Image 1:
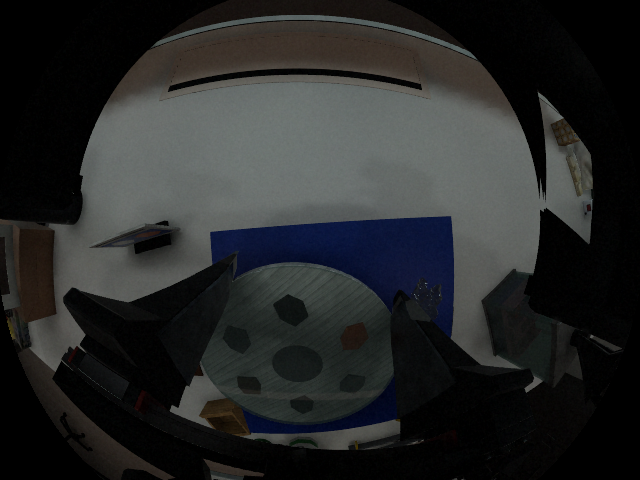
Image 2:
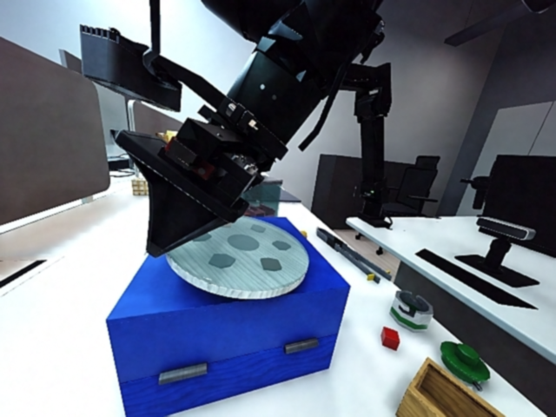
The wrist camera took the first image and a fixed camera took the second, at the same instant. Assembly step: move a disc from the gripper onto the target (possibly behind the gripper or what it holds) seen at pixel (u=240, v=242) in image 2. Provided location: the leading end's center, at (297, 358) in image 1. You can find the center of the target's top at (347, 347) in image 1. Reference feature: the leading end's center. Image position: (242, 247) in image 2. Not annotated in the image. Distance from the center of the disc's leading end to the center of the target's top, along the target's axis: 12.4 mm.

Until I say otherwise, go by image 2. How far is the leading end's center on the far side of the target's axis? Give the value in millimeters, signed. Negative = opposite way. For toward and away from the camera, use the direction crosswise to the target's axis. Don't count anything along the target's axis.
-32.9
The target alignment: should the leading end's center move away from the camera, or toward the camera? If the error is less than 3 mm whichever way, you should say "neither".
away
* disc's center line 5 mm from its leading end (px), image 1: (297, 363)
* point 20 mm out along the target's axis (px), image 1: (353, 362)
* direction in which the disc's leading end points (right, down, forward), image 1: [-0.04, -0.15, 0.99]
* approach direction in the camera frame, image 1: [-0.06, 0.01, 1.00]
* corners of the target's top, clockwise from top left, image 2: (172, 216), (286, 216), (351, 286), (103, 320)
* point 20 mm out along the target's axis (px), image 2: (241, 226)
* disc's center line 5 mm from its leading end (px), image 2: (243, 243)
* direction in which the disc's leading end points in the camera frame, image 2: [-0.26, 0.93, 0.26]
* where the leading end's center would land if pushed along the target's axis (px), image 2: (241, 259)
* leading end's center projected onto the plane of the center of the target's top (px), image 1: (298, 349)
